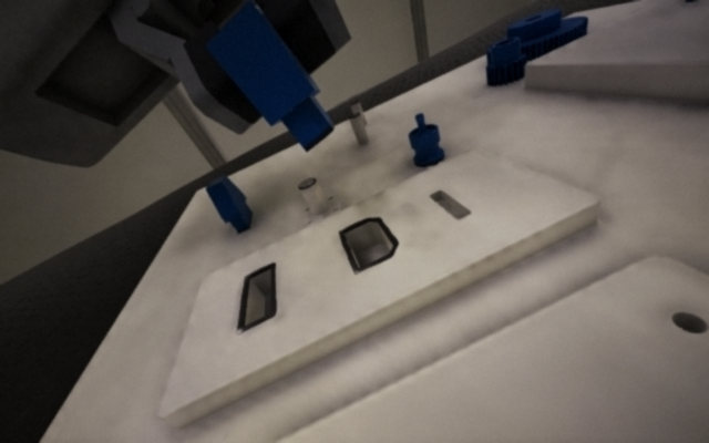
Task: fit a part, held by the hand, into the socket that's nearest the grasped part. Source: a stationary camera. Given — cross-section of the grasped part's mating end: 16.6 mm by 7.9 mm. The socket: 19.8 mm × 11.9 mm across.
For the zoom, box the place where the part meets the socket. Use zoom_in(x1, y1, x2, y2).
zoom_in(110, 0, 500, 390)
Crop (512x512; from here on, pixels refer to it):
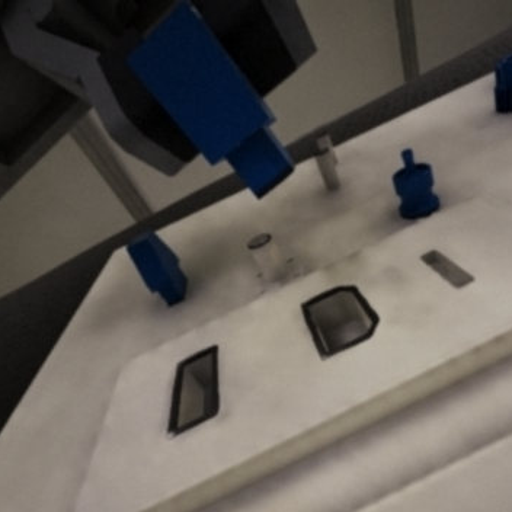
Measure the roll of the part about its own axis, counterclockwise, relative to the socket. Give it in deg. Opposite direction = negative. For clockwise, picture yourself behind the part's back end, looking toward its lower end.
-8
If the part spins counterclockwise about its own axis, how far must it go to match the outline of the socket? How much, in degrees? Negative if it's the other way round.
8
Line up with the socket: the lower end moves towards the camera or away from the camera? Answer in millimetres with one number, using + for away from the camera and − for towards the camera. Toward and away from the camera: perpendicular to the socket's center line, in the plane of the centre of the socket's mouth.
-4
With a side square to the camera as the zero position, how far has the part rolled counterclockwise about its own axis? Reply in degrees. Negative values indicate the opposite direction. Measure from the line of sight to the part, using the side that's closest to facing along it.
-7
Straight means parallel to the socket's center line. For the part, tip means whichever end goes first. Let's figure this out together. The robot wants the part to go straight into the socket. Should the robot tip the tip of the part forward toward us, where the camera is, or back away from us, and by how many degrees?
Back away from us, 10 degrees.
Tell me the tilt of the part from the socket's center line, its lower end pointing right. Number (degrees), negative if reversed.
14
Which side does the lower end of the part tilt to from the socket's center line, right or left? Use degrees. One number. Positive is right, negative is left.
14
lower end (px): (278, 179)
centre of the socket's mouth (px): (338, 315)
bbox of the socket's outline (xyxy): [307, 289, 372, 351]
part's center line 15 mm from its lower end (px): (225, 109)
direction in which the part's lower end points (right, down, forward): [0.59, 0.72, 0.37]
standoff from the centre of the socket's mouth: 33 mm
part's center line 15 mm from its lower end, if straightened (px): (242, 98)
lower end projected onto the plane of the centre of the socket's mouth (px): (335, 304)
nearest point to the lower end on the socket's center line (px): (279, 186)
